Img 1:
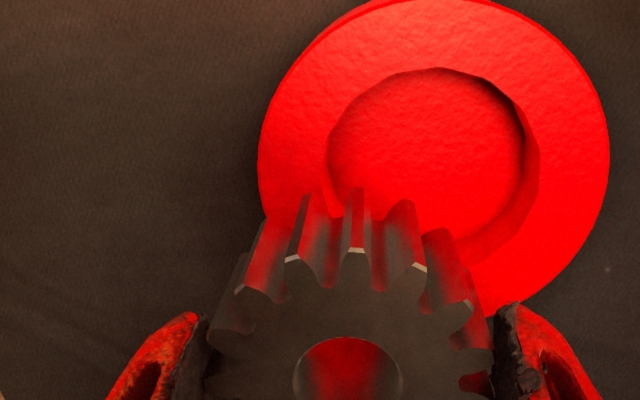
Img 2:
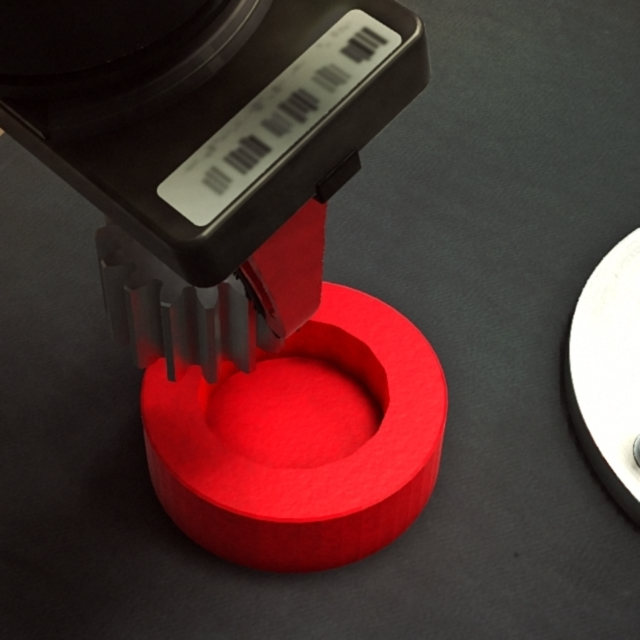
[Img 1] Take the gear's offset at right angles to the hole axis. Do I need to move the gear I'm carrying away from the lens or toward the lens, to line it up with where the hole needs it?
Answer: I need to move it toward the lens.

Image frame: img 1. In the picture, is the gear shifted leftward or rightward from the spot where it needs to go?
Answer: It's shifted leftward.

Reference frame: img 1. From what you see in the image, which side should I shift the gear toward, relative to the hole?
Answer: The right
